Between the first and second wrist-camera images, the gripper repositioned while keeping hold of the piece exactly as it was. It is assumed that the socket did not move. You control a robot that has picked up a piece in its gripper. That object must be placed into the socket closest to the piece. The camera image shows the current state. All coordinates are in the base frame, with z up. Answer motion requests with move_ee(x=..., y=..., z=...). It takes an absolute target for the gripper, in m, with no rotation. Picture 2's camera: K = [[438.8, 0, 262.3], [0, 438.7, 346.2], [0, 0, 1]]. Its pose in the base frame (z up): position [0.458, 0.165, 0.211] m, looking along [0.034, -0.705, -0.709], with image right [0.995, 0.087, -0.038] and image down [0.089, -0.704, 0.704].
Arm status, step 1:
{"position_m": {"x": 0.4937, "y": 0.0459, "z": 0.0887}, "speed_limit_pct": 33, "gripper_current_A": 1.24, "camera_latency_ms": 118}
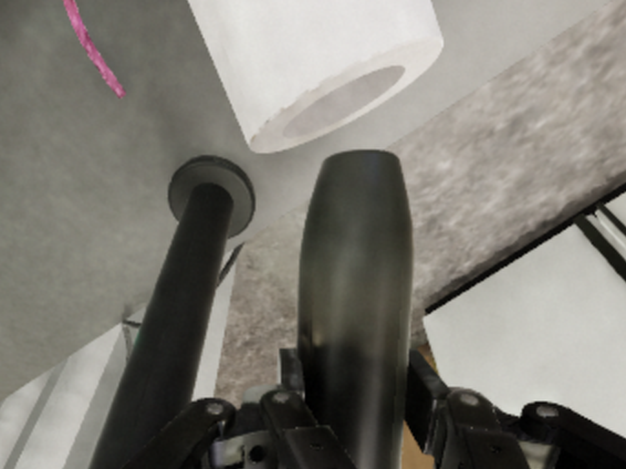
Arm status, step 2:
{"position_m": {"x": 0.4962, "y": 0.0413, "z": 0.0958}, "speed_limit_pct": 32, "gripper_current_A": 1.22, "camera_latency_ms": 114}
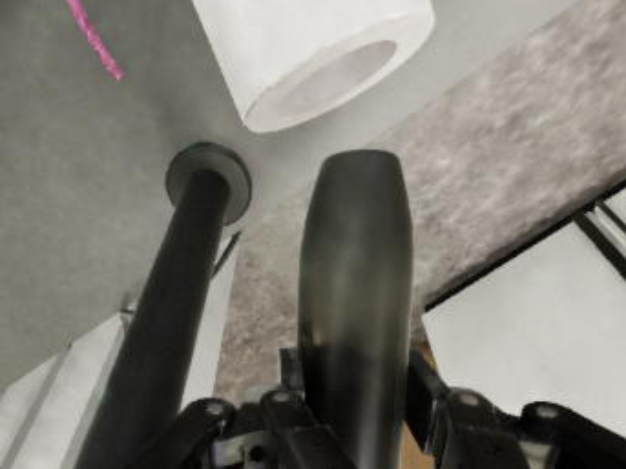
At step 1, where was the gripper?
{"x": 0.4937, "y": 0.0459, "z": 0.0887}

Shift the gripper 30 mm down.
move_ee(x=0.4962, y=0.0413, z=0.0658)
